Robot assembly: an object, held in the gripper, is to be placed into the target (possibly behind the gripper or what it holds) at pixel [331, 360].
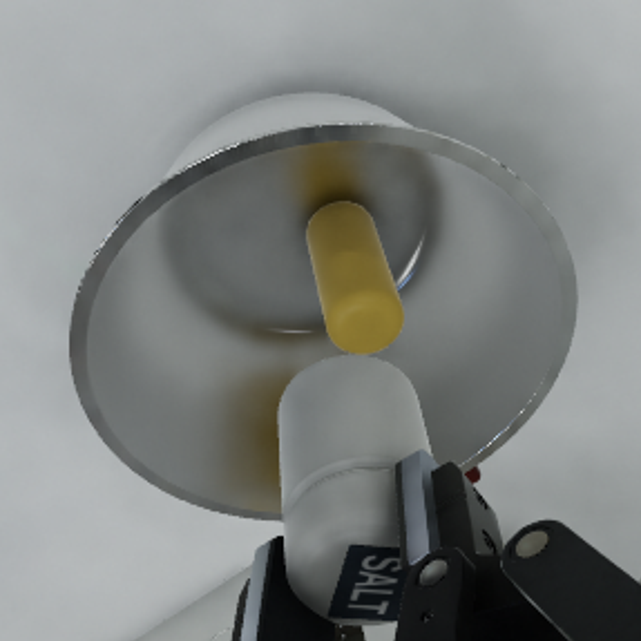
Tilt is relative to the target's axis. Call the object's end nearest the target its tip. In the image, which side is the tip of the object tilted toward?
Right

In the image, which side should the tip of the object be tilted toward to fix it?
Left

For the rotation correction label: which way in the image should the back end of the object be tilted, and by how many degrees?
Right, 3.7°

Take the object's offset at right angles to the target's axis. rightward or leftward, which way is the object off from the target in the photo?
rightward

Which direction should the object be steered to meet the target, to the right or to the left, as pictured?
It should be steered to the left.

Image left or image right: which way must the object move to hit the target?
Image left

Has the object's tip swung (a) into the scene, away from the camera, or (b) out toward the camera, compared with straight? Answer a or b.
a

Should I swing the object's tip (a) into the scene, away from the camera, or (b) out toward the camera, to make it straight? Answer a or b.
b

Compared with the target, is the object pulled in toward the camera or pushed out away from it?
Pulled in

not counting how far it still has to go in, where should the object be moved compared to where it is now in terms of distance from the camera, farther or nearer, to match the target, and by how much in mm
farther, 6.9 mm
